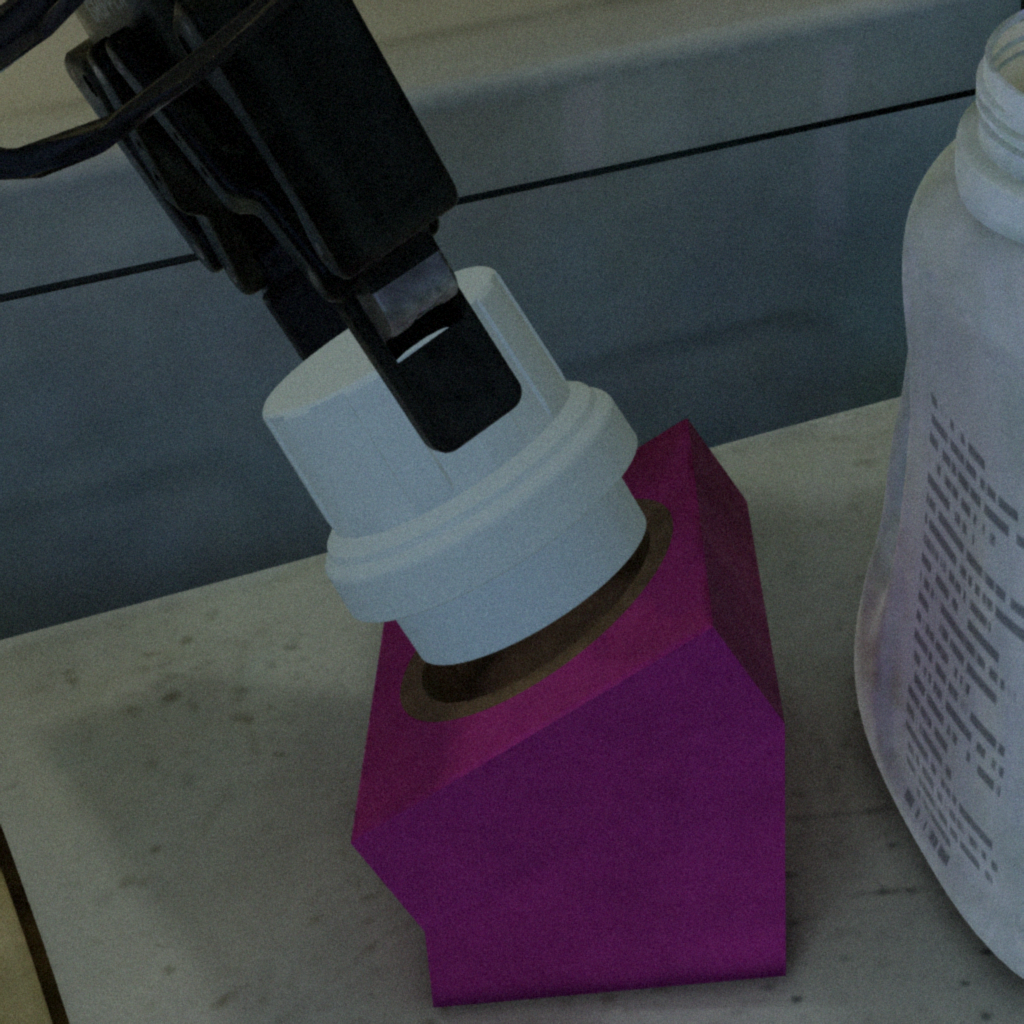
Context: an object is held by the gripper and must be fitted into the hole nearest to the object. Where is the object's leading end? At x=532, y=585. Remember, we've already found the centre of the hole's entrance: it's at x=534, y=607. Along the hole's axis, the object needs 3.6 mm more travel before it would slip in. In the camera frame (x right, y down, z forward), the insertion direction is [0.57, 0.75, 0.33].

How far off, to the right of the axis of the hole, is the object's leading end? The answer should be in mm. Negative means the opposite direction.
2.5
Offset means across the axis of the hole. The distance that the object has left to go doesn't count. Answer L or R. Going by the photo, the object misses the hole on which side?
R
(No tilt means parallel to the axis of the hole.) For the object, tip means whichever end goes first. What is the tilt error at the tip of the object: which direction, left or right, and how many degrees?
Left, 5°
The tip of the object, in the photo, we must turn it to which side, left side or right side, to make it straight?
right
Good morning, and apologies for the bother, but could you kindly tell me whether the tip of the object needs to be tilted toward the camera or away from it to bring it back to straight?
Away
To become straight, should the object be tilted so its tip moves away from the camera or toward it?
It should be tilted so its tip moves away from the camera.
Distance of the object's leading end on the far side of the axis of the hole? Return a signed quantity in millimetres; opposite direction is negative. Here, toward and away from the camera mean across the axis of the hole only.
1.7
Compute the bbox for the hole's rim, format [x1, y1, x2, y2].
[422, 516, 650, 702]
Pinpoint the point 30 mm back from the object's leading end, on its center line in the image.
x=461, y=473
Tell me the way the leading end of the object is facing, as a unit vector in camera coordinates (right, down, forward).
[0.51, 0.81, 0.28]
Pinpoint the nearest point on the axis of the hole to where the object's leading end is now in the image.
x=524, y=594
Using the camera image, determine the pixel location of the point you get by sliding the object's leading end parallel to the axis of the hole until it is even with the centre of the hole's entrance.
x=541, y=597
